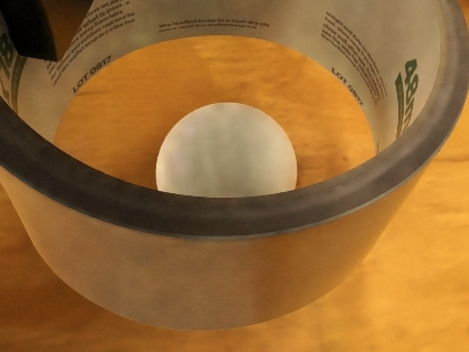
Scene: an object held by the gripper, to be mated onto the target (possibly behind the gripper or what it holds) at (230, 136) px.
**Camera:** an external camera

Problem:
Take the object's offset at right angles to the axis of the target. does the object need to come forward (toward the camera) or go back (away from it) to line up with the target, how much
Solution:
back, 5.1 mm
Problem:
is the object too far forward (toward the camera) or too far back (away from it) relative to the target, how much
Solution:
too far forward, 5.1 mm
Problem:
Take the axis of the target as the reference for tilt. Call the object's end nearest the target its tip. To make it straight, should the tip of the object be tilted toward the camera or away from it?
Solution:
The tip should be tilted 2° away from the camera.
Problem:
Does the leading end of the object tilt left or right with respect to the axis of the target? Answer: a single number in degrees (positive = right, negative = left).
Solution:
-1
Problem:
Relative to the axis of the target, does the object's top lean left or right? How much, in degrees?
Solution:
Right, 1°
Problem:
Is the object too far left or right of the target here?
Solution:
left
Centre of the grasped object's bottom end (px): [225, 148]
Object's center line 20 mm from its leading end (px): [228, 100]
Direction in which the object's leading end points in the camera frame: [-0.20, 0.56, 0.80]
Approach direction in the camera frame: [-0.19, 0.53, 0.83]
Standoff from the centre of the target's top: 2.6 mm
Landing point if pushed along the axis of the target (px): [224, 153]
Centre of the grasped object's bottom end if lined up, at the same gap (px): [231, 131]
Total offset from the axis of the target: 5.2 mm
